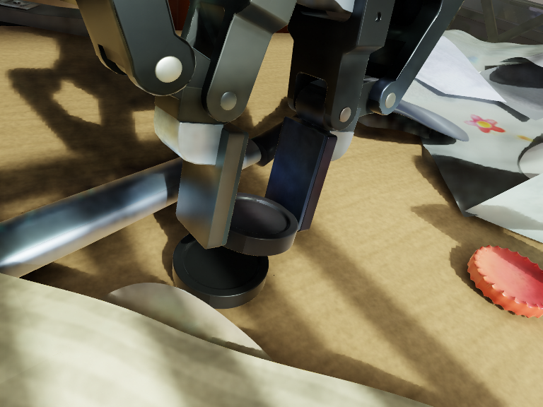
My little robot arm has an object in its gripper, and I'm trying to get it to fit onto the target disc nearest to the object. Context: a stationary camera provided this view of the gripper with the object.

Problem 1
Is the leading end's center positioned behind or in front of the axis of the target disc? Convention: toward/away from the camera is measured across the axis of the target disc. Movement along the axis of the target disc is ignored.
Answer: behind
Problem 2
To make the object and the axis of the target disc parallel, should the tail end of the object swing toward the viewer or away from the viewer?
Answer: toward
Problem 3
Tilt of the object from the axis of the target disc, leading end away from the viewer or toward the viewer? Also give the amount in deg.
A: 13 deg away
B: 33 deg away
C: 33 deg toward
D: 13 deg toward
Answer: D
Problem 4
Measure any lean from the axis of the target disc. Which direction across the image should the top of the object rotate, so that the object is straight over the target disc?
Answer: Left
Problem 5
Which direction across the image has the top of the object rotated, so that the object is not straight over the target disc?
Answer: Right
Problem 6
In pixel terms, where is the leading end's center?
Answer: (248, 229)
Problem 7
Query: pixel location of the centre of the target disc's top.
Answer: (222, 257)
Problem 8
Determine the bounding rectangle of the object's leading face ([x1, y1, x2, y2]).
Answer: [202, 207, 293, 256]
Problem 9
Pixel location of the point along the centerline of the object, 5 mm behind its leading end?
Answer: (252, 217)
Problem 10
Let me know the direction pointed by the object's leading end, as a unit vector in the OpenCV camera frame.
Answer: [-0.24, 0.88, 0.41]
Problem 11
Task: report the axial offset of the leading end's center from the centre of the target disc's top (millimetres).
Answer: 5.8 mm
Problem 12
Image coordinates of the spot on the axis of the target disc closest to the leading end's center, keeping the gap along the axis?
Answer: (223, 245)
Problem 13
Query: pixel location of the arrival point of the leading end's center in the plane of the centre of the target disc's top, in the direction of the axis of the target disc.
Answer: (246, 241)
